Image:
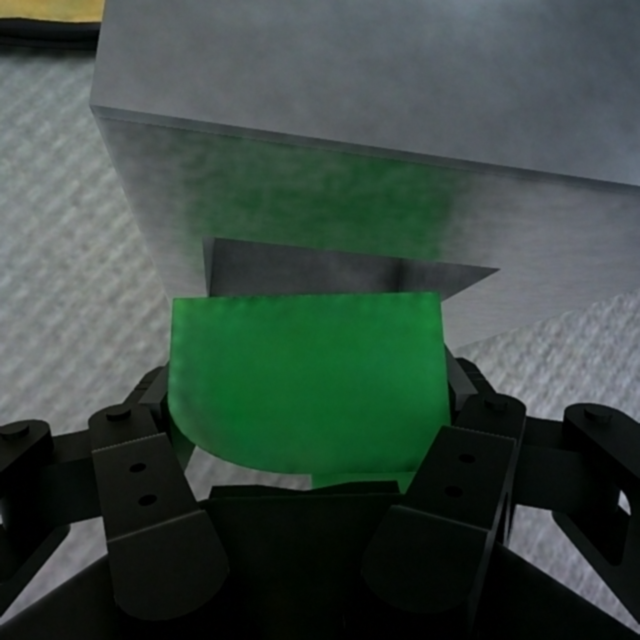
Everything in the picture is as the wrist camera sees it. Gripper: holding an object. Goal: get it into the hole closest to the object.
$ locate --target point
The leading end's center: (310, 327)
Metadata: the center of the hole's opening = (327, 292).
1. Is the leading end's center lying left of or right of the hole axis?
Left
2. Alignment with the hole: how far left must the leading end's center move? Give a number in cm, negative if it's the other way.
-0.43
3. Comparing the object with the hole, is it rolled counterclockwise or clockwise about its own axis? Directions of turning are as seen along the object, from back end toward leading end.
Counterclockwise
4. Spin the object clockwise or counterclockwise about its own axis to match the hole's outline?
Clockwise
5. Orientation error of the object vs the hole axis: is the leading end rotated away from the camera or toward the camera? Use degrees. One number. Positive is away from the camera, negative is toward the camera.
3
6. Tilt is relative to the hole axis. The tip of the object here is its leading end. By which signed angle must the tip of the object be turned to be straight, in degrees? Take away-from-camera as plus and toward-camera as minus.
-3°
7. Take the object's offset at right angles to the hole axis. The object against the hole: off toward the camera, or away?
away
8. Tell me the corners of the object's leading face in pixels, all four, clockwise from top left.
(172, 297), (440, 291), (402, 347), (224, 351)
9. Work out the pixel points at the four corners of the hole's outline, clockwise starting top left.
(201, 235), (501, 268), (400, 324), (207, 308)
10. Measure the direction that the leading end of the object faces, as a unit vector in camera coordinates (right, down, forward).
[-0.02, -0.97, 0.26]
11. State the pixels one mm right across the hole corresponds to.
3.8
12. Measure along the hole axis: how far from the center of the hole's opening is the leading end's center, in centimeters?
0.65 cm
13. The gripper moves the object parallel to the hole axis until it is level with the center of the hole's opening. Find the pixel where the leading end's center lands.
(311, 306)
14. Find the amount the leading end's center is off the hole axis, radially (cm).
1.71
